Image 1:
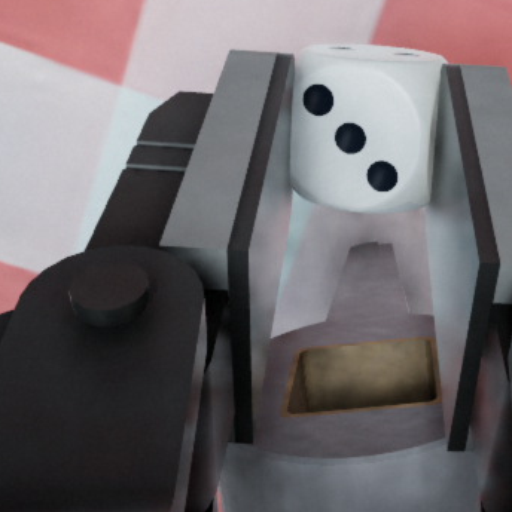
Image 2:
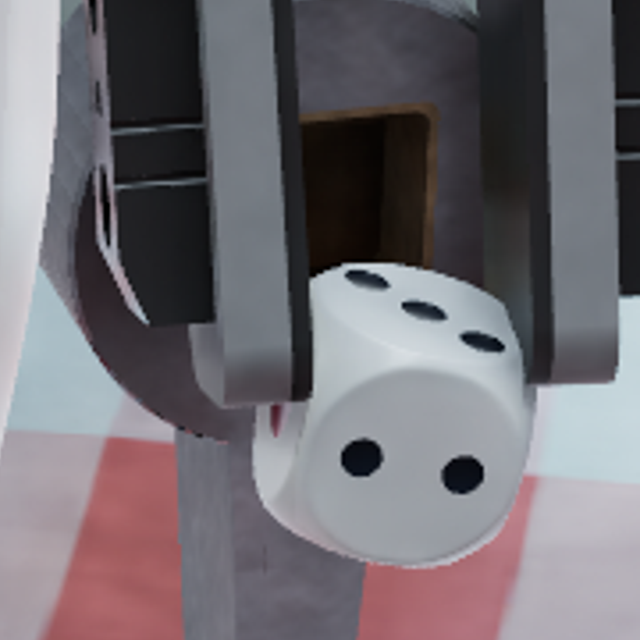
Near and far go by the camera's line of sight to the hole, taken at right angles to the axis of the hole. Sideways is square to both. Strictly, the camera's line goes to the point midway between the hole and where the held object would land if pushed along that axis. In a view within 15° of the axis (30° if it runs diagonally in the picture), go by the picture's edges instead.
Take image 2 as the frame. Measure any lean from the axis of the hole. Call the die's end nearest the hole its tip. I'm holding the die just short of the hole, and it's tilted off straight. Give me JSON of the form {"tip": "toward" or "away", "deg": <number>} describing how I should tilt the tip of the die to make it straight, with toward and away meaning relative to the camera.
{"tip": "toward", "deg": 6}
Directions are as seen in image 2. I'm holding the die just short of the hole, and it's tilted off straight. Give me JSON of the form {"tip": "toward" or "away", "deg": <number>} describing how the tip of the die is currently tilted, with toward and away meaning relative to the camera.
{"tip": "away", "deg": 6}
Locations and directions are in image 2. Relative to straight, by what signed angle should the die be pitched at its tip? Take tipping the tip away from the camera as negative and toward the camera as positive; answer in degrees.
+6°
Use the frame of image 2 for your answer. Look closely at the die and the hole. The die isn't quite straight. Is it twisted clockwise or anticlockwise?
clockwise
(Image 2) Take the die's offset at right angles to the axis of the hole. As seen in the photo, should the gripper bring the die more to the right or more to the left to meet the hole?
It should bring it more to the right.
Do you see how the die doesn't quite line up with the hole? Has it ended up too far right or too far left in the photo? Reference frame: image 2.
It's ended up too far left.
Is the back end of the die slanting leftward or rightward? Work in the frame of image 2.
It slants leftward.
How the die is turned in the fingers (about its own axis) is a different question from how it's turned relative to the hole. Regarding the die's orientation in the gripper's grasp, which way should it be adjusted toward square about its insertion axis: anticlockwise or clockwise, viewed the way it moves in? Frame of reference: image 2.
Anticlockwise
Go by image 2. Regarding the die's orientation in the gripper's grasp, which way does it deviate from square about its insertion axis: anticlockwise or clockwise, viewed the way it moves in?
Clockwise
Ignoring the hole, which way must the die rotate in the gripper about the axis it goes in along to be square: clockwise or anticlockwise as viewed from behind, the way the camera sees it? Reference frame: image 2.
anticlockwise
